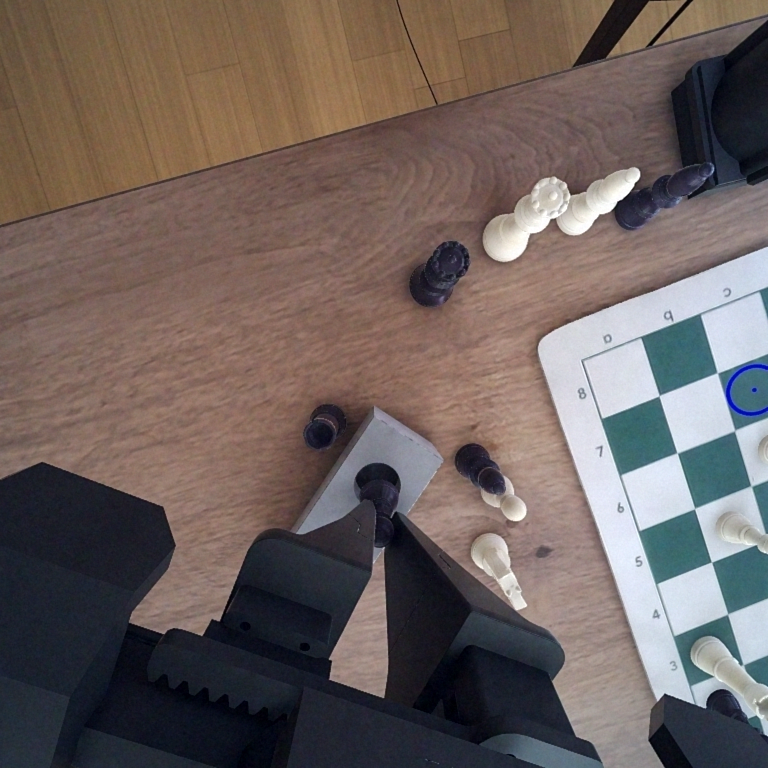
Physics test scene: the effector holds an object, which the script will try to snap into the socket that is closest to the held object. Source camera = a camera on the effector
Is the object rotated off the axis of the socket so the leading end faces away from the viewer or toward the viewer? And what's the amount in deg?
Toward, 9°

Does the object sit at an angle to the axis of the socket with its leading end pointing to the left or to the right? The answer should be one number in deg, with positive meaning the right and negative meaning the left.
1

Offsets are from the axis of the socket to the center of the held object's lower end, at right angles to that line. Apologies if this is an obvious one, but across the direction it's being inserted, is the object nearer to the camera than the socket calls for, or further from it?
further
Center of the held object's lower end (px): x=379, y=497
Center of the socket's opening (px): x=377, y=485
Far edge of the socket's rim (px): x=378, y=508
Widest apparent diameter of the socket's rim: 47 px
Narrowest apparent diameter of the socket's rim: 46 px
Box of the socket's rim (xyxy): [353, 462, 400, 508]
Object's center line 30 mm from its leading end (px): x=379, y=539
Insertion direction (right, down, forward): [-0.04, -0.08, 1.00]
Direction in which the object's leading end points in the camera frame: [-0.02, -0.24, 0.97]
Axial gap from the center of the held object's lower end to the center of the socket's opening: 4 mm
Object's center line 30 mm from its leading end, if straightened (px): x=380, y=528
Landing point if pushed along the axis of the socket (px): x=378, y=494
